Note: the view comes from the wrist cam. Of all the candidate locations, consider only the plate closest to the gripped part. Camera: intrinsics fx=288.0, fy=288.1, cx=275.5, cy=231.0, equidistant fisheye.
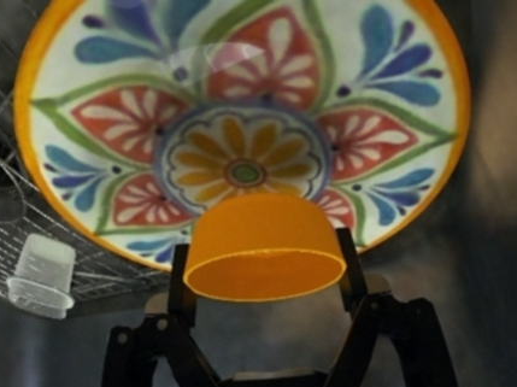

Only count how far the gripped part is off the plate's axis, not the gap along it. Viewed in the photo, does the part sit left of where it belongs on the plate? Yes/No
No

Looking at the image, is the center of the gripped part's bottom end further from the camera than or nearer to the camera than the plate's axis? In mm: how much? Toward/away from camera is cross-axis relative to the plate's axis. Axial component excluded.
nearer, 5.8 mm

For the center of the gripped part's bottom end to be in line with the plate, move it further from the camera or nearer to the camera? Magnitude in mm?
further, 5.8 mm

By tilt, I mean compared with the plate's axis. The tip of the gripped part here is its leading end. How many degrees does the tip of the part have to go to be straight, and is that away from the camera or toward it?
5°, away from the camera

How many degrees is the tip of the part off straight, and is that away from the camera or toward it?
5°, toward the camera

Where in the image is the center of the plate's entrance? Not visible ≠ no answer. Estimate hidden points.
(236, 191)

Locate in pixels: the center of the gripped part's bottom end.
(261, 227)

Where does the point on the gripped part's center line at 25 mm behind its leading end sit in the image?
(265, 274)

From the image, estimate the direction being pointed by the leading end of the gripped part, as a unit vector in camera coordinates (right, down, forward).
[-0.09, -0.89, 0.45]

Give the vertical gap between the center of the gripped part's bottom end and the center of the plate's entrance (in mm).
29.1 mm

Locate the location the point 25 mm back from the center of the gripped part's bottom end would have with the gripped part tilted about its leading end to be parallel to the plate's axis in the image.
(264, 273)

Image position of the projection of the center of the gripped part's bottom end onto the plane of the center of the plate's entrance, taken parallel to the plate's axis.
(258, 184)
